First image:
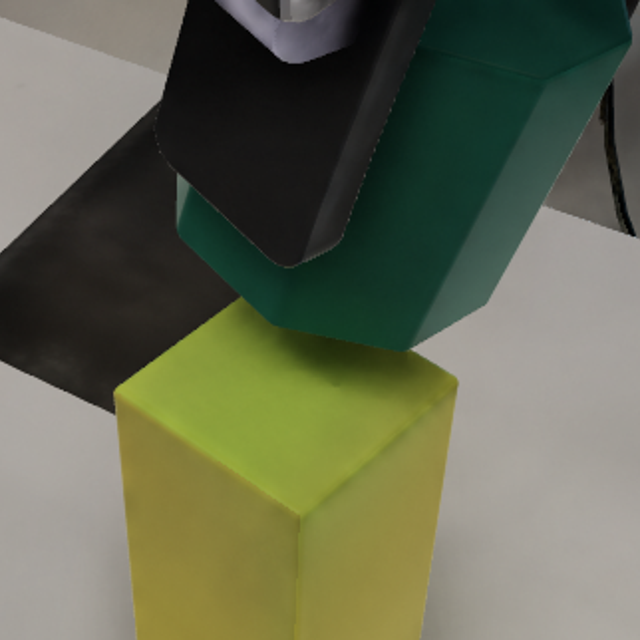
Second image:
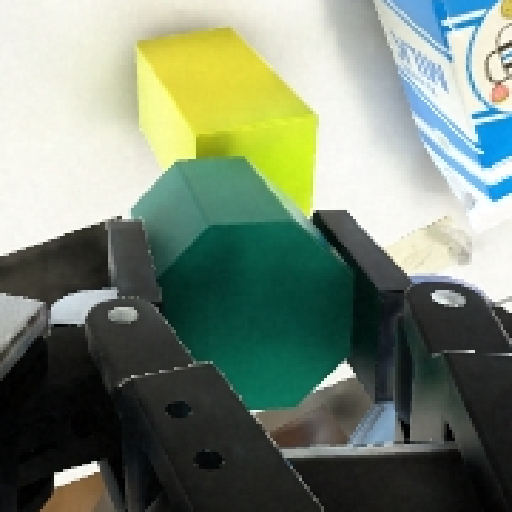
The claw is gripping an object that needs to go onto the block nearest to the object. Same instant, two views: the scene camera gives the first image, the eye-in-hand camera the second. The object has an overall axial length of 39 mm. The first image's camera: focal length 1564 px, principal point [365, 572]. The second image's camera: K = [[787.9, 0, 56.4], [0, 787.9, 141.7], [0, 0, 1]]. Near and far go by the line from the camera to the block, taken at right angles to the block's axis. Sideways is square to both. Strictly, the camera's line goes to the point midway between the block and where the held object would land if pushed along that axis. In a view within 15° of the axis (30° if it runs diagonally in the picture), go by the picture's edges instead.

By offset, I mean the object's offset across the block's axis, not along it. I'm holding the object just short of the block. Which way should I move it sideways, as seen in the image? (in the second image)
Right.
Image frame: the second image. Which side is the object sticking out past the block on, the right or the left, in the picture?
left
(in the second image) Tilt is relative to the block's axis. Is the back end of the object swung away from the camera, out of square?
No
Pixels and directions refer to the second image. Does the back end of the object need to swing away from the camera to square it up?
Yes
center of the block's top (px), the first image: [288, 382]
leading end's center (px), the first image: [332, 225]
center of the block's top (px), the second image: [256, 178]
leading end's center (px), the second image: [211, 236]
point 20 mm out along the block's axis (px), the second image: [290, 225]
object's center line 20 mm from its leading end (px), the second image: [230, 274]
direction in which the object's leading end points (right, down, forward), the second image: [-0.01, -0.27, 0.96]
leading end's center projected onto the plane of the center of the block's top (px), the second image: [197, 210]
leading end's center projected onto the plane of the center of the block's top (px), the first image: [328, 295]
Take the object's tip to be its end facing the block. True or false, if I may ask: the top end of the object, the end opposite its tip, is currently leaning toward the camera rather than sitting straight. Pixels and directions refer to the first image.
True
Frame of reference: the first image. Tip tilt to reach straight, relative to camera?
3.4° toward the camera.
